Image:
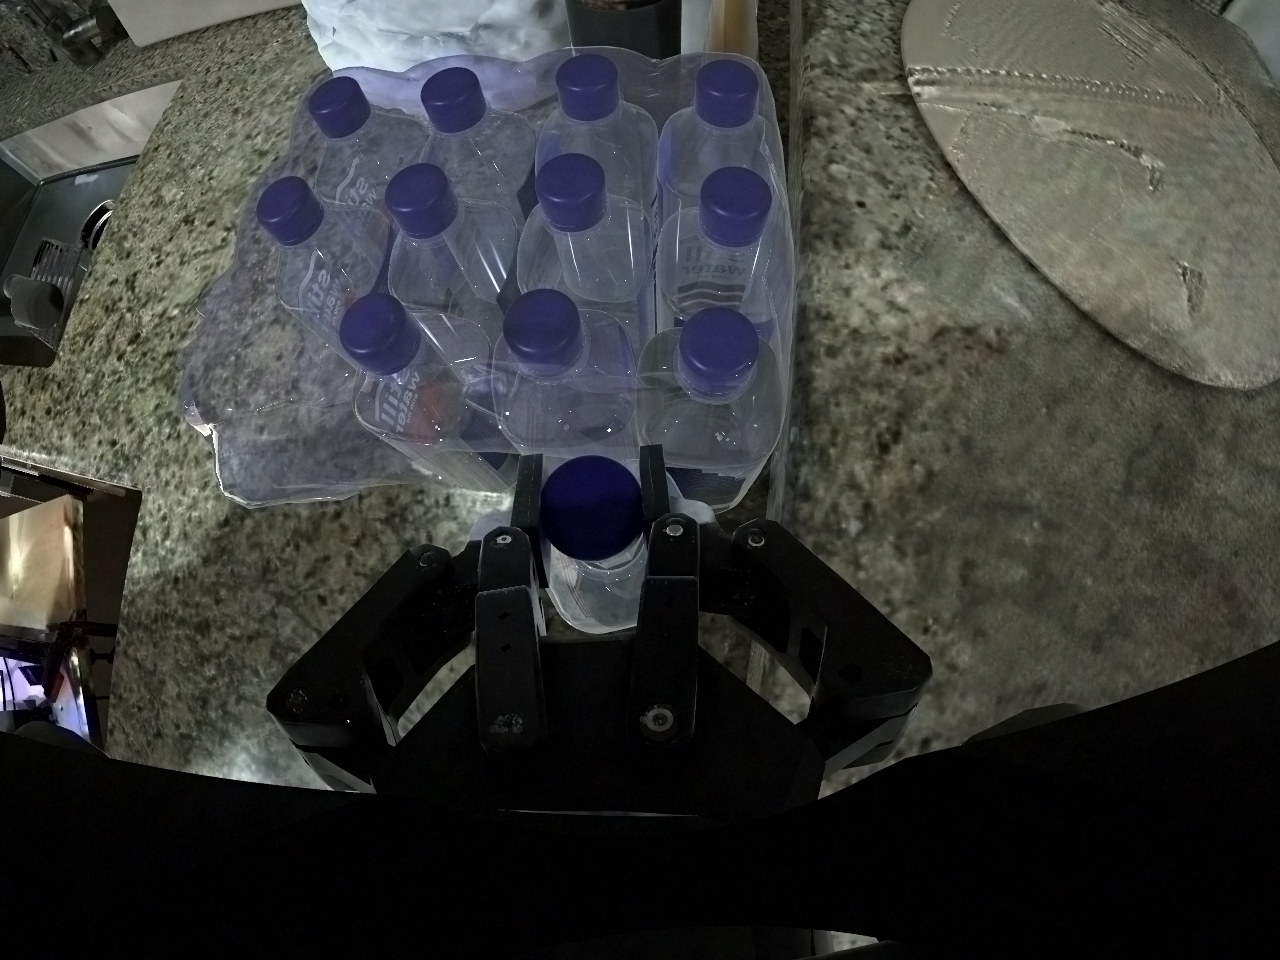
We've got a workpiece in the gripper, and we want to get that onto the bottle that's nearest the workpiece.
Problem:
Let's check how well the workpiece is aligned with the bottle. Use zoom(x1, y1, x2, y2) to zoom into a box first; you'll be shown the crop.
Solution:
zoom(520, 450, 680, 610)
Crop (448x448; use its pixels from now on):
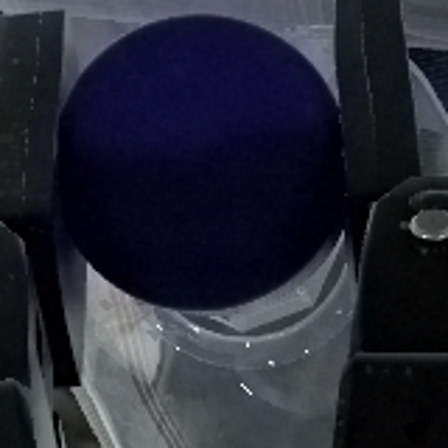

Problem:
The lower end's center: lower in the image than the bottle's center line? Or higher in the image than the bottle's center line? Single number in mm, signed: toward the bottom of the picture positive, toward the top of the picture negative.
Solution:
-2.2

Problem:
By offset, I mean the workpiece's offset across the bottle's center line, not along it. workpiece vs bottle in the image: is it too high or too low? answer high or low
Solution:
high

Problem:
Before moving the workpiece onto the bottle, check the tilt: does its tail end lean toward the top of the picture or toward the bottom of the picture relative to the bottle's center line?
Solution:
down

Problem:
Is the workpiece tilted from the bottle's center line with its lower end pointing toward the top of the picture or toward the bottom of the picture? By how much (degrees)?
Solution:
up, 3°

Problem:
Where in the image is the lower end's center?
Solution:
(215, 178)

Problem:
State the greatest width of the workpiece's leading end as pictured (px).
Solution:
274 px

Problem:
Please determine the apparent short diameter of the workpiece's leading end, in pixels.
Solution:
270 px

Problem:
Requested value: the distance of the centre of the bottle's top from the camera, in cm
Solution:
20.4 cm

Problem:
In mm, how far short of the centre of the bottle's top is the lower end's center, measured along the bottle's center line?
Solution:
Can't tell exactly when looking along the axis: roughly 5 to 26 mm. A side view would help.

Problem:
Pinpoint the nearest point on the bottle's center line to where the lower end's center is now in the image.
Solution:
(223, 199)

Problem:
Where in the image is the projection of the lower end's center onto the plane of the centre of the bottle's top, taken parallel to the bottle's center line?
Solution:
(226, 196)

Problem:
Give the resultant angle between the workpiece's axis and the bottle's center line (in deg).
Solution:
3°

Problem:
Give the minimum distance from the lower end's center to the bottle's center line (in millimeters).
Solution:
2.4 mm
